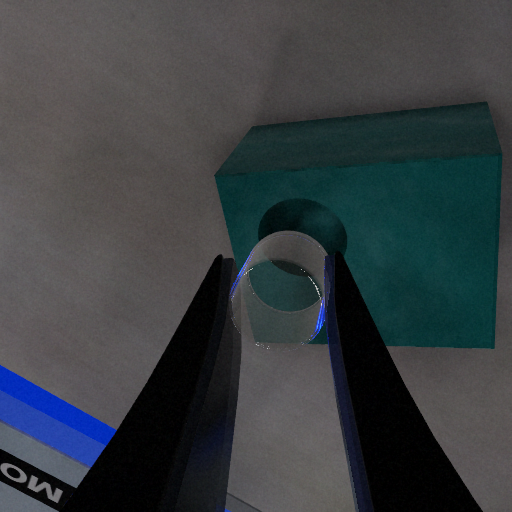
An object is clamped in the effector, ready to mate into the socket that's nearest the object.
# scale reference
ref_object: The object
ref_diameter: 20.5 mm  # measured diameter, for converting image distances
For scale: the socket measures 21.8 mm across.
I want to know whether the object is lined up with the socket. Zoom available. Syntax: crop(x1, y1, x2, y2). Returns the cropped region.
crop(180, 110, 470, 400)
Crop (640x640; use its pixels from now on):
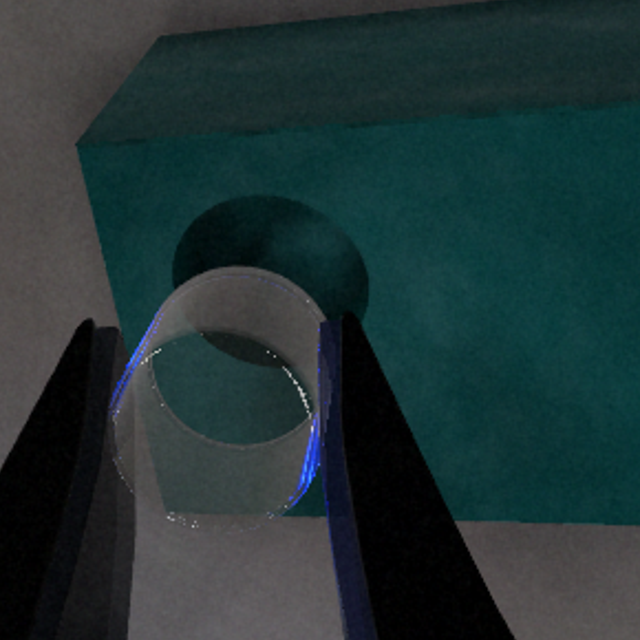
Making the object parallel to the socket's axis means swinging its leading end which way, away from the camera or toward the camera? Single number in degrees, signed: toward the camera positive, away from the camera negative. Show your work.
If it were straight, the object would be seen about 36° from end-on
It's seen about 16° from end-on
Its rear end leans 36 - 16 = 20° toward the camera, so its leading end points away from the camera
Final answer: 20
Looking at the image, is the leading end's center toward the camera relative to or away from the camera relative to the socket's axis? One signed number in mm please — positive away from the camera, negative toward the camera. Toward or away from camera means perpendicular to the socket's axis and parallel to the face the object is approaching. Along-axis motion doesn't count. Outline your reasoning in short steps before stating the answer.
Leading end at (240, 359), socket at (268, 285)
Gap along the axis ≈ 6.4 mm
Pushed straight in, it lands at (251, 327)
Its miss has a component of 46.0 px away from the camera
Scale that way ≈ 7.53 px/mm
Offset = 46.0 / 7.53 = 6.1 mm
Final answer: 6.1
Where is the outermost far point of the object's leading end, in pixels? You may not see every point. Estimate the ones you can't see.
(209, 443)
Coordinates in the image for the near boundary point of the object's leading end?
(272, 271)
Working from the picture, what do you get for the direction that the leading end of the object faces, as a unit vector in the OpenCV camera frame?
[0.15, -0.23, 0.96]
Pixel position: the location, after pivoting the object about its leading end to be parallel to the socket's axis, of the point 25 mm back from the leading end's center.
(183, 511)
